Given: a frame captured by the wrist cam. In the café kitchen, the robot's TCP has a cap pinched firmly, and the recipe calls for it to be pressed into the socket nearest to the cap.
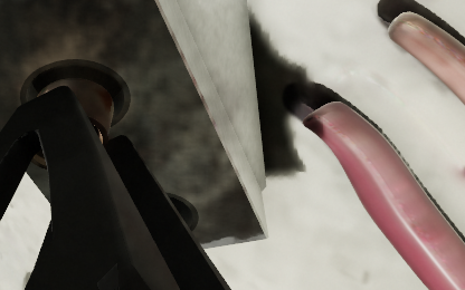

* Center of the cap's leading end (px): (73, 105)
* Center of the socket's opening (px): (74, 99)

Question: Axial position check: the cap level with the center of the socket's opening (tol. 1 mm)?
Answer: Yes
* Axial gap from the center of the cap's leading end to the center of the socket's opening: 0.6 mm
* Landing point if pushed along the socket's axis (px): (74, 103)

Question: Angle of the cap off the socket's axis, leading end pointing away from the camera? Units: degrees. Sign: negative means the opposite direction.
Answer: 1

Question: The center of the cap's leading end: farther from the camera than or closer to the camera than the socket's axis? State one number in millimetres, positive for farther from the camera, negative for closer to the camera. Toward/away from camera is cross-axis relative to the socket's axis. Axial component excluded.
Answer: 1.6

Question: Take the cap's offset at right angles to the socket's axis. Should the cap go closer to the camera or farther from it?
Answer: Closer
